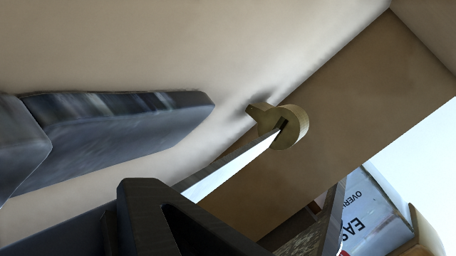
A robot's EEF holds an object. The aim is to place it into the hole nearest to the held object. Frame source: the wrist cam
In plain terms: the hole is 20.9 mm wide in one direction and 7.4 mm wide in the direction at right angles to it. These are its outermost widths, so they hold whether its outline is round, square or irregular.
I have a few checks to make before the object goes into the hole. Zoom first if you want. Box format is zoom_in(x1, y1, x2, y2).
zoom_in(230, 80, 330, 180)
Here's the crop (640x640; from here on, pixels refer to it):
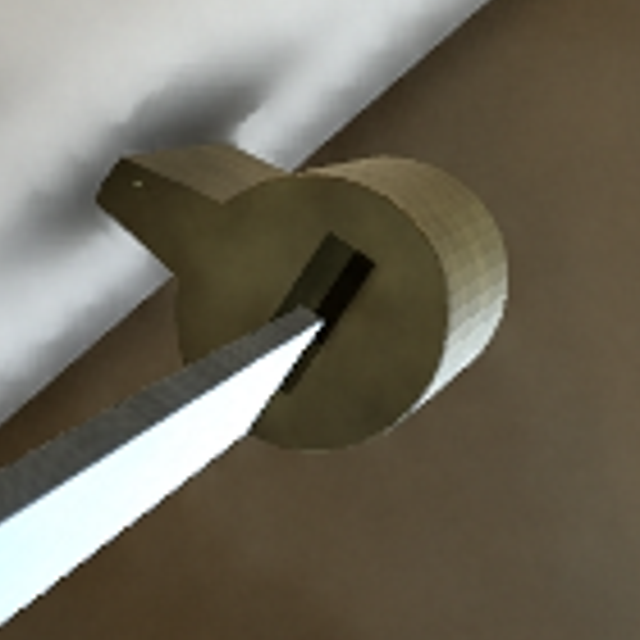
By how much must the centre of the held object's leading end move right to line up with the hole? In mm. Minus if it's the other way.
-7.4
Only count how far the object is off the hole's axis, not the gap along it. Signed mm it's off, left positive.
-7.4 mm
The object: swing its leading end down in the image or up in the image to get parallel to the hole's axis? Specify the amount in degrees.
Down, 1.1°
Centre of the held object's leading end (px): [272, 370]
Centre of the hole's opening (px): [308, 314]
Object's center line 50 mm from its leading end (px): [149, 453]
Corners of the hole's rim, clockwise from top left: [328, 231], [377, 263], [289, 396], [241, 363]
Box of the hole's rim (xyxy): [241, 231, 377, 396]
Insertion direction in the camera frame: [0.33, -0.10, 0.94]
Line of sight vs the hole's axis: 13.0°
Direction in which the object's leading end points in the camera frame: [0.33, -0.12, 0.94]
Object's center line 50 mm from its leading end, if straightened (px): [145, 442]
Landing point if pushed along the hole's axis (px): [365, 317]
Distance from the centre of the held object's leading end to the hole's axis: 7.4 mm
